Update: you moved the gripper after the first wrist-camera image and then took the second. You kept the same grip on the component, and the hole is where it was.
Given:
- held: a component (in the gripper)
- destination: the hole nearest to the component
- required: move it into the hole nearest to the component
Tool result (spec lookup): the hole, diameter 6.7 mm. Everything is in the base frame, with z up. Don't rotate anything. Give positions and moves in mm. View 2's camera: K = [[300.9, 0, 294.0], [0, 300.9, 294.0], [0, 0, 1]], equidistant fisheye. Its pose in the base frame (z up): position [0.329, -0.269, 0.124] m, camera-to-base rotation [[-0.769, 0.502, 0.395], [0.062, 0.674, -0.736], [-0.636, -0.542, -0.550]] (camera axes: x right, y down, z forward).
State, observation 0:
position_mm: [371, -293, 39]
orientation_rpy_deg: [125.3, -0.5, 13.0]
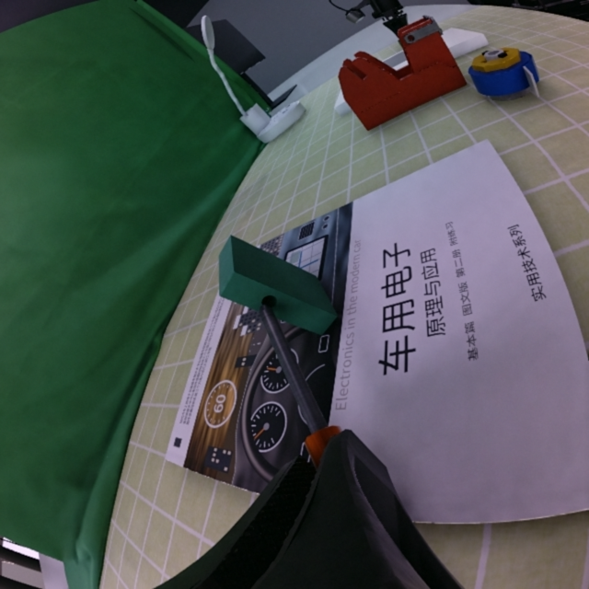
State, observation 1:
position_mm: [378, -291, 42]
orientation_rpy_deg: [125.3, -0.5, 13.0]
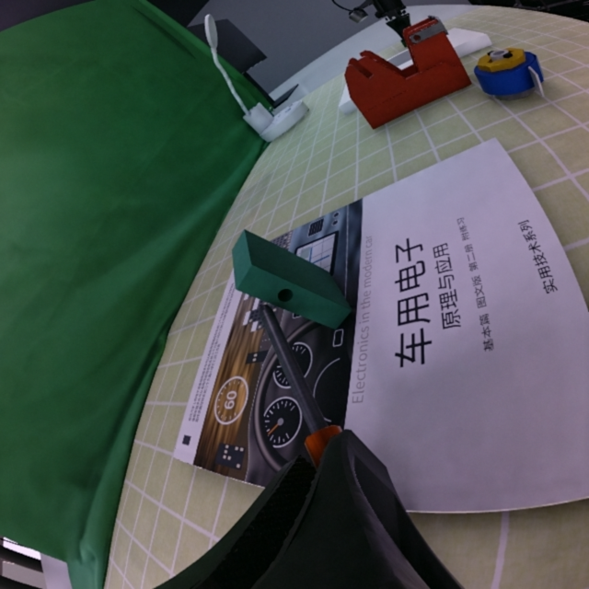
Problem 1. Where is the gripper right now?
[378, -291, 42]
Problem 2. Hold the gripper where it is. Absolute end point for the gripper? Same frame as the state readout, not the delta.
[378, -291, 42]
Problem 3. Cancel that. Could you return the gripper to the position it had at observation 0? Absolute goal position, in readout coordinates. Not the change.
[371, -293, 39]
